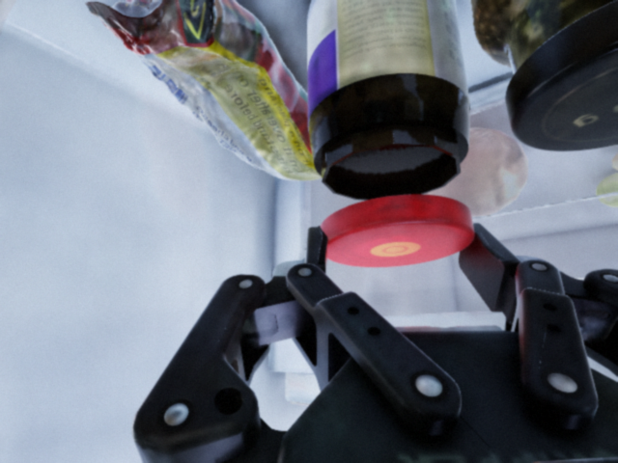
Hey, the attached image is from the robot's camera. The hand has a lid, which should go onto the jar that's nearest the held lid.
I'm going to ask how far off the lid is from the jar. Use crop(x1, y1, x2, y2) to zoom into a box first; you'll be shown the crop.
crop(220, 40, 500, 320)
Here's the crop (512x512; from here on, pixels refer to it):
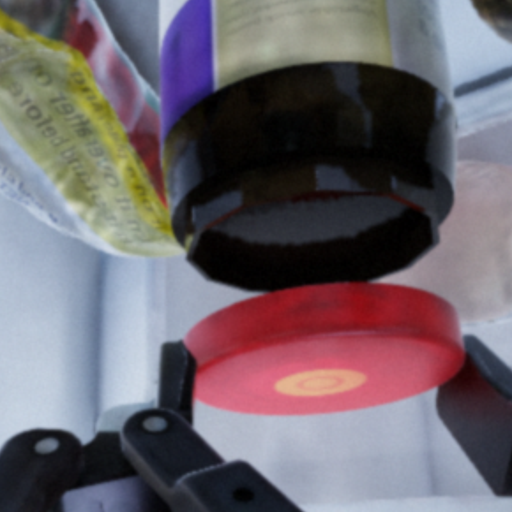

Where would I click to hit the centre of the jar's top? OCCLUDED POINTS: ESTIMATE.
(309, 251)

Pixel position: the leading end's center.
(314, 339)

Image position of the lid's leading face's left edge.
(184, 353)

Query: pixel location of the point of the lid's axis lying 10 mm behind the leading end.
(319, 379)

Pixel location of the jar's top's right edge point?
(441, 238)

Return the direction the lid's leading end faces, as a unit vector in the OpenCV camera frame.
[-0.03, -0.94, 0.34]

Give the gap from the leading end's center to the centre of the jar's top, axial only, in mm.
18 mm

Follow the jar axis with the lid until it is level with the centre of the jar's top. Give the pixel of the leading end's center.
(310, 269)

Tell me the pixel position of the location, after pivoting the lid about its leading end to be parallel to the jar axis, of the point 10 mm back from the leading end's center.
(317, 380)

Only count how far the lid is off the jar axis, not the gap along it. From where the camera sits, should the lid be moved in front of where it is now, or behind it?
in front

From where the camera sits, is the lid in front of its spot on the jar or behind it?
behind

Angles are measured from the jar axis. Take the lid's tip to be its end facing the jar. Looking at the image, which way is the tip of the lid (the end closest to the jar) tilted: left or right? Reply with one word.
left

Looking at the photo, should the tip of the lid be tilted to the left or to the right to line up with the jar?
To the right.

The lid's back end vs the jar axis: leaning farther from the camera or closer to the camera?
closer
